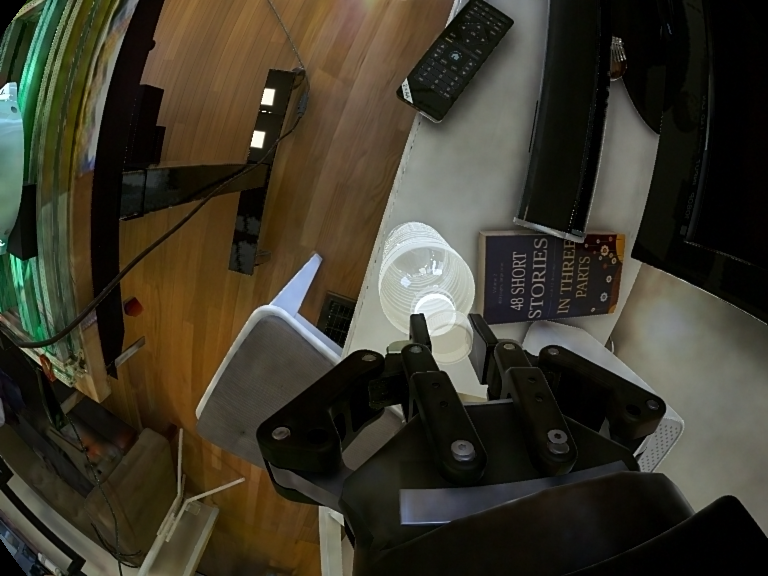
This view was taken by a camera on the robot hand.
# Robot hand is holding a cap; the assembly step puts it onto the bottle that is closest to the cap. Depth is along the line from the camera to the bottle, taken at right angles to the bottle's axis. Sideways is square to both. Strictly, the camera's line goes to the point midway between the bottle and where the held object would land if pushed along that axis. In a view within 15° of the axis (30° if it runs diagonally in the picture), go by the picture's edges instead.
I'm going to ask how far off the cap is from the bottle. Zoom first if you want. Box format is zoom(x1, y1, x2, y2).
zoom(380, 280, 480, 380)
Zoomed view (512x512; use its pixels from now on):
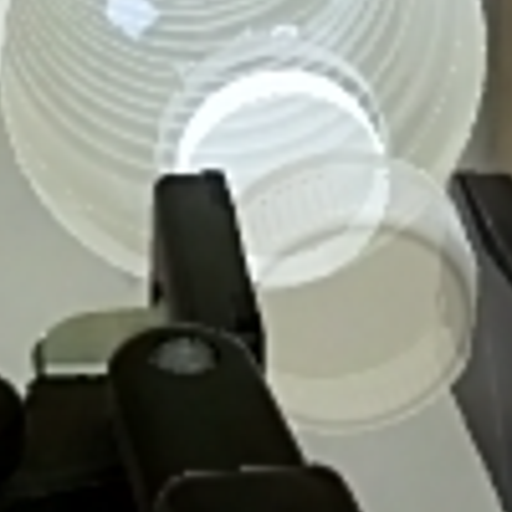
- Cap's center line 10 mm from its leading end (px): x=351, y=322
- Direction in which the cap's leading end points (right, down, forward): [0.01, -0.40, 0.92]
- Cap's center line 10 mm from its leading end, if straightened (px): x=351, y=314
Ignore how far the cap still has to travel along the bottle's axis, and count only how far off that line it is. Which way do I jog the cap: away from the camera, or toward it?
toward
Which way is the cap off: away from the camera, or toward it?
away
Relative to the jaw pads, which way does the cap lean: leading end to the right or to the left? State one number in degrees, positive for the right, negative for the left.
0
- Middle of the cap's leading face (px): x=335, y=269
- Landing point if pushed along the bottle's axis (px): x=330, y=255
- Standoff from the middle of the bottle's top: 3.4 mm
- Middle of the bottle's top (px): x=285, y=191
